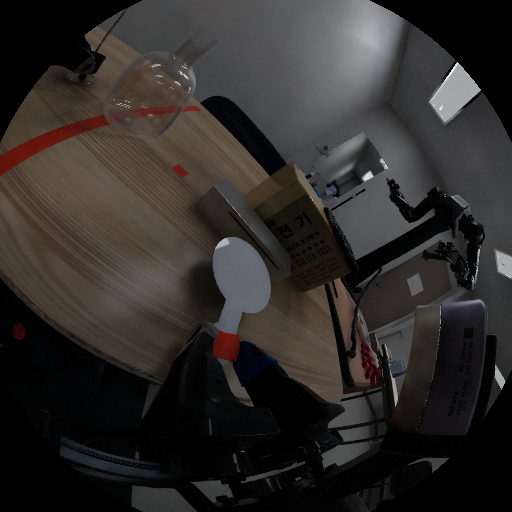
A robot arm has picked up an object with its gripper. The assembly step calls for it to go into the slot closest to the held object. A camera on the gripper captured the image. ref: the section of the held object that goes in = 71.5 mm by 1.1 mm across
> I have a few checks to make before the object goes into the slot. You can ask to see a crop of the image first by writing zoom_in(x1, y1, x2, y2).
zoom_in(140, 150, 380, 390)
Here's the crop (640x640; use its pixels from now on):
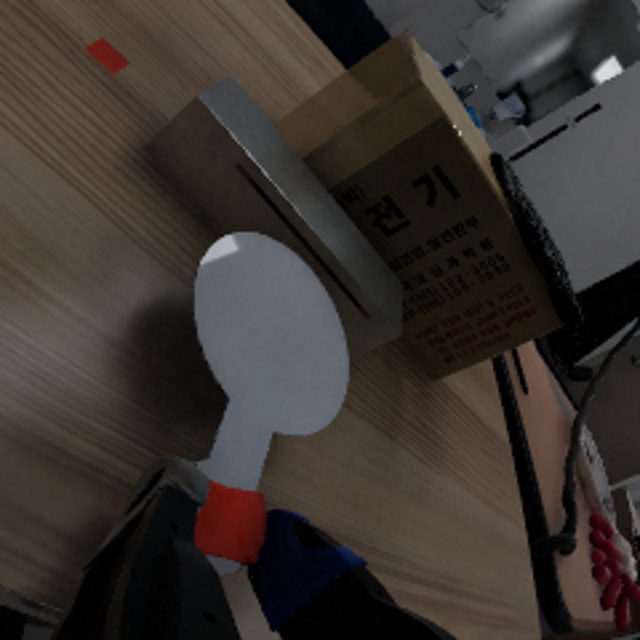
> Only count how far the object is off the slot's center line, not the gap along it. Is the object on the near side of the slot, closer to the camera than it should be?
Yes
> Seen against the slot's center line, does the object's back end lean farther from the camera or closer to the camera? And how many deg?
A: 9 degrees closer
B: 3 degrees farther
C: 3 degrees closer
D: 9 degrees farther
D
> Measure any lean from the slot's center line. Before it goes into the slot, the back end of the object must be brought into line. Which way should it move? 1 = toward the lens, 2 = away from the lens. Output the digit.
1
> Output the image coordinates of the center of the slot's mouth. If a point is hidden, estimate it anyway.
(307, 245)
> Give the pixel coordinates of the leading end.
(302, 261)
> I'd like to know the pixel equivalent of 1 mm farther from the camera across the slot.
2.1
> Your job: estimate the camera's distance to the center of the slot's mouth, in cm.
21.2 cm
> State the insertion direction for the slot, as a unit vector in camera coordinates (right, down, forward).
[0.17, -0.54, 0.82]
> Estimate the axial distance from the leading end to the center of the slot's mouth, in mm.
17.8 mm
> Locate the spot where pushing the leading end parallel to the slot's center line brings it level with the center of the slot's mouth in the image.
(310, 239)
